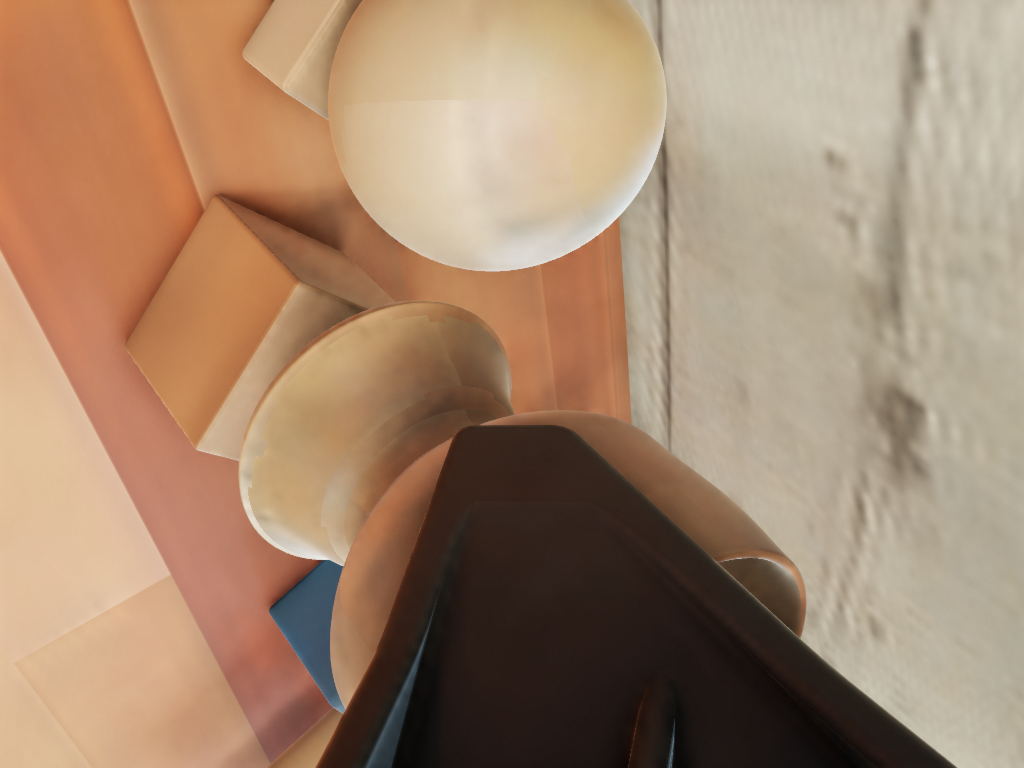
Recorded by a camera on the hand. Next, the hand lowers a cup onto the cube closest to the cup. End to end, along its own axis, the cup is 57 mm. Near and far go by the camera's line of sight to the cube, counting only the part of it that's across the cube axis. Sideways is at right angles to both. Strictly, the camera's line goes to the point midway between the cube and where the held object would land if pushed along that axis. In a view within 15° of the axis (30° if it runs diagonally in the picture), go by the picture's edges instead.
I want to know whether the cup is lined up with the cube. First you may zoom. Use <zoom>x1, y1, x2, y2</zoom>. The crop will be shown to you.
<zoom>130, 120, 680, 670</zoom>
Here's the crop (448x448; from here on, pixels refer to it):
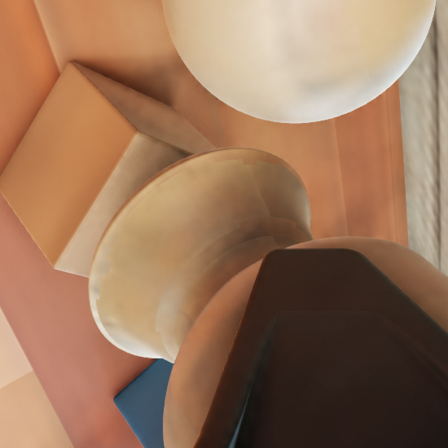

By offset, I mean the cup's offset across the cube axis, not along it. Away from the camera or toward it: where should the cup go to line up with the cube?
Away from it

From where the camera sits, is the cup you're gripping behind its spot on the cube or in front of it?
In front

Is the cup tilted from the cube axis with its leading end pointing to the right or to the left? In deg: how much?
0 degrees

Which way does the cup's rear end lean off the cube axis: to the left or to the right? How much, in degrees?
0 degrees
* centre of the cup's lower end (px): (200, 251)
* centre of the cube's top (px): (154, 221)
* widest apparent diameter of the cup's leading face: 248 px
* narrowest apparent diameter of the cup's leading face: 168 px
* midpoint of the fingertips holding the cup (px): (352, 360)
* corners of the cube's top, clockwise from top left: (139, 130), (248, 179), (167, 300), (50, 269)
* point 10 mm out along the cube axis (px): (180, 251)
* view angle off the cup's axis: 47 degrees
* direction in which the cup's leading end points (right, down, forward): [-0.56, -0.53, 0.64]
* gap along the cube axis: 18 mm
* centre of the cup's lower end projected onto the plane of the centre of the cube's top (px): (150, 195)
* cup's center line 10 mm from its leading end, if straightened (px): (231, 285)
